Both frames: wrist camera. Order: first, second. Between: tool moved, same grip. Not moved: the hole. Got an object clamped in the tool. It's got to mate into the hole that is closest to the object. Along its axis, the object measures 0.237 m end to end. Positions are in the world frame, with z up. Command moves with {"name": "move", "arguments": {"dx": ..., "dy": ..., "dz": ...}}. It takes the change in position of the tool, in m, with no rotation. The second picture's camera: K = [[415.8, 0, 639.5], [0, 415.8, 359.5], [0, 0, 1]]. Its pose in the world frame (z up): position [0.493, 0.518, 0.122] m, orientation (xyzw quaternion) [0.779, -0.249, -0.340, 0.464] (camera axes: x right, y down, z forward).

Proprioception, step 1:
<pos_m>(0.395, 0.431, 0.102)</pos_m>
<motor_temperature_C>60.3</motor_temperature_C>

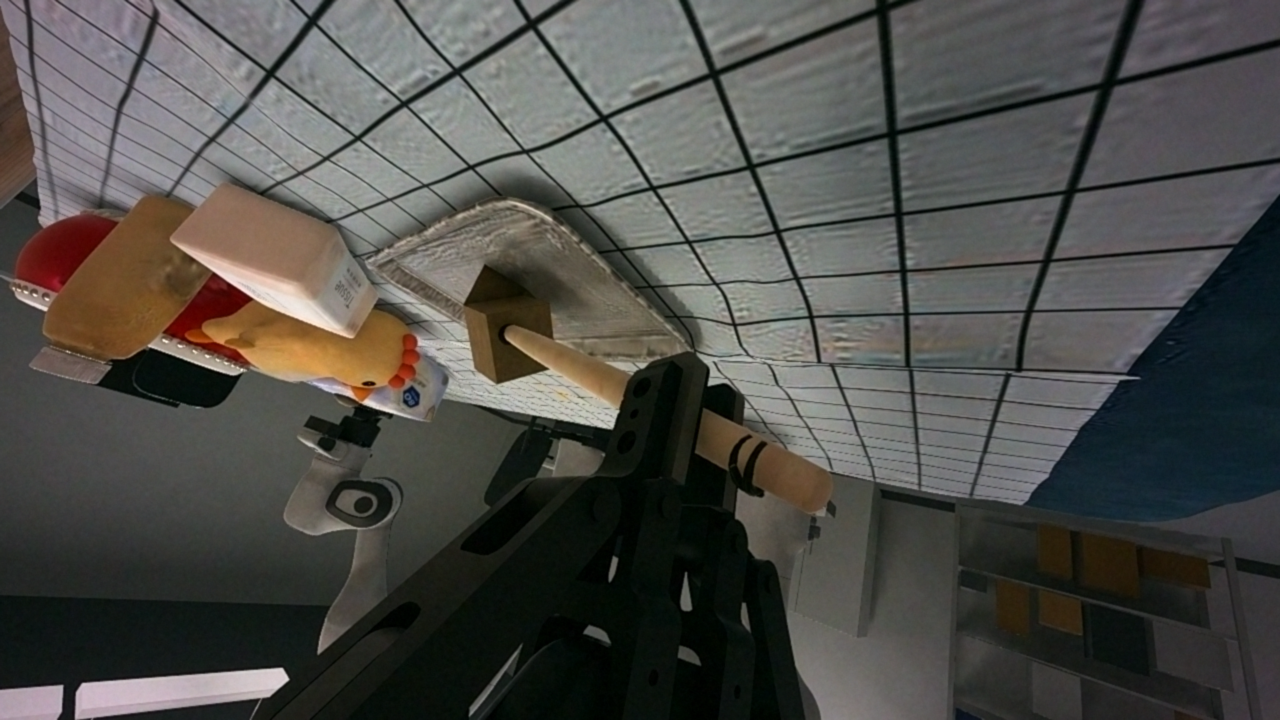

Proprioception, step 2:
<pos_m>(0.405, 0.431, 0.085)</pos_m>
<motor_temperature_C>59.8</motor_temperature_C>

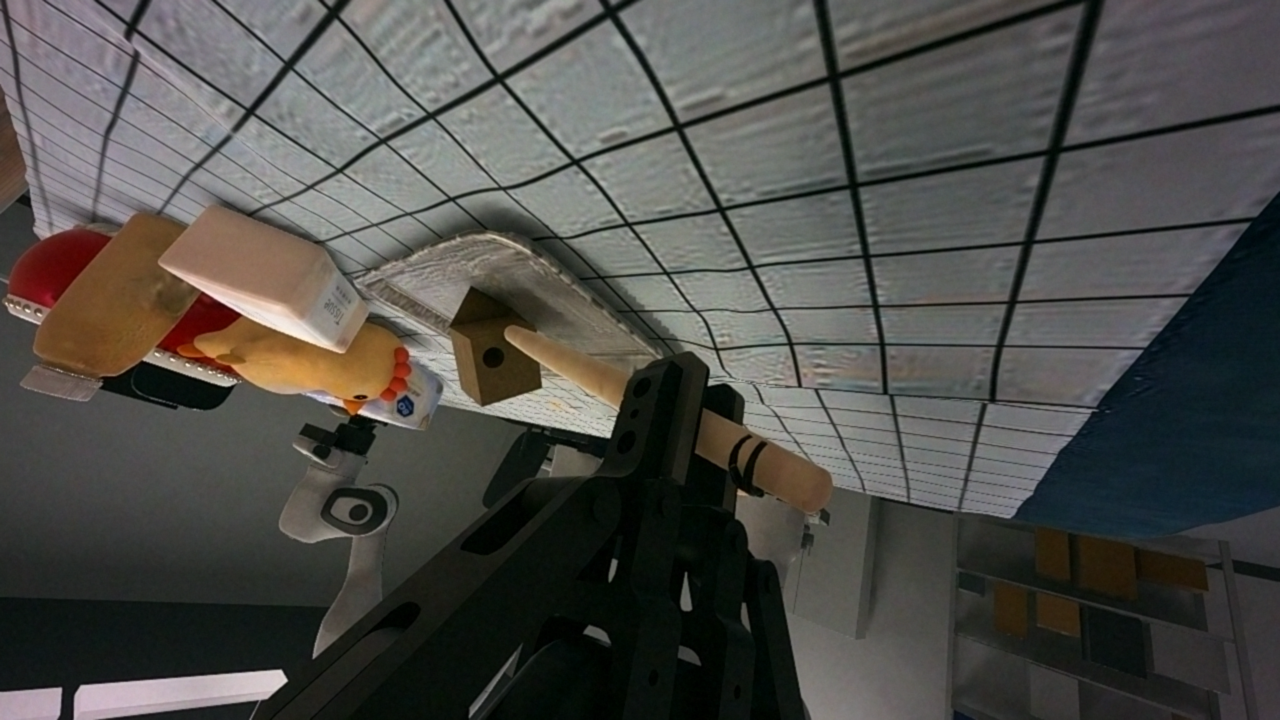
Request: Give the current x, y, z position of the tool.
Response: (0.405, 0.431, 0.085)

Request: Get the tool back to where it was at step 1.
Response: {"name": "move", "arguments": {"dx": -0.010, "dy": 0.000, "dz": 0.017}}
